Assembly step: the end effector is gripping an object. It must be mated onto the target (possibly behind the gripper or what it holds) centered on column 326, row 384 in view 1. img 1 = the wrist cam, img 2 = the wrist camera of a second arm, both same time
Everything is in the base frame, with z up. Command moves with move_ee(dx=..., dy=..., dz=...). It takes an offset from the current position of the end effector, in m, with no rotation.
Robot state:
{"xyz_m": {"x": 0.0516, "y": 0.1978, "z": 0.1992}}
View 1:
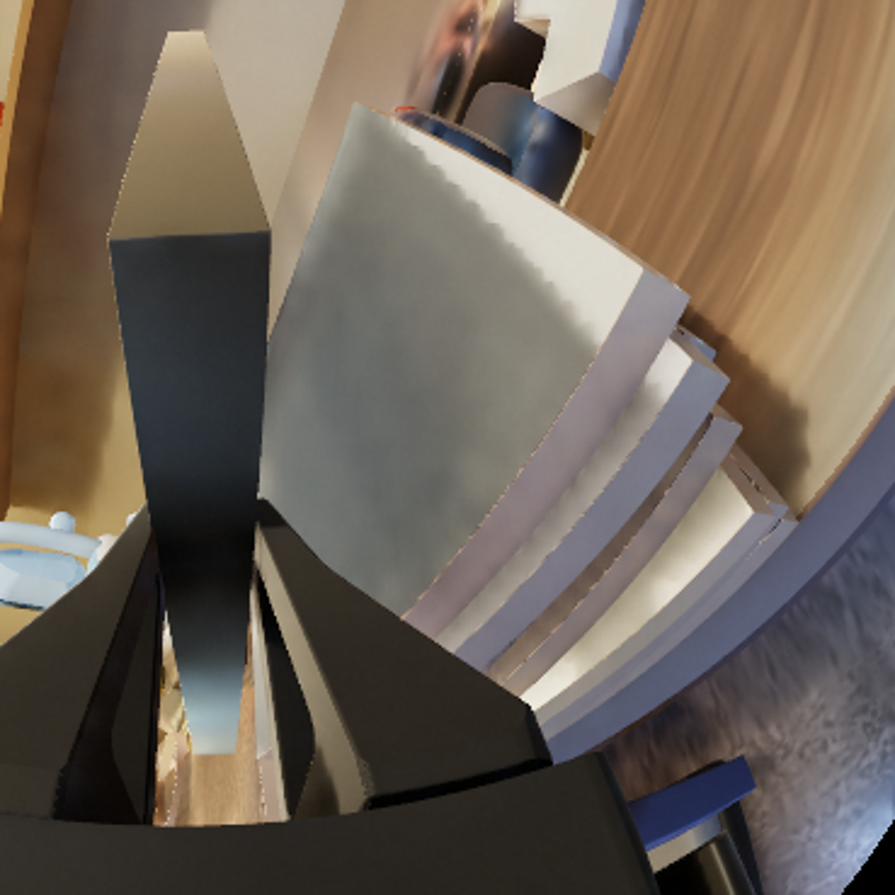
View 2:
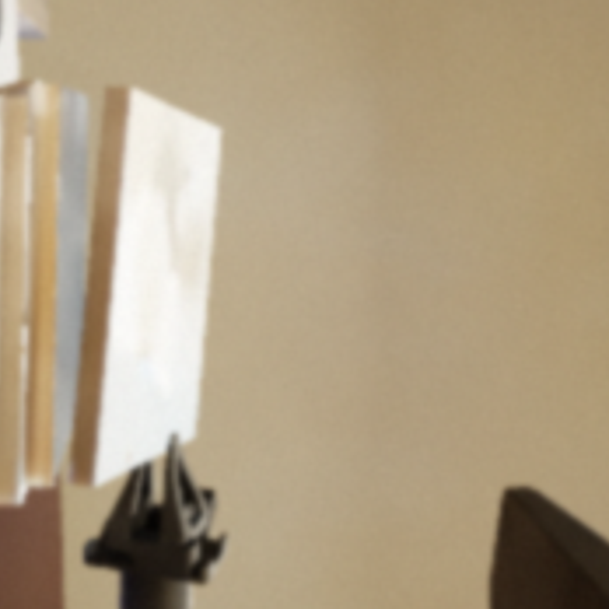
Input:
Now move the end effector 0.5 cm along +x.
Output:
move_ee(dx=0.0050, dy=0.0000, dz=0.0000)
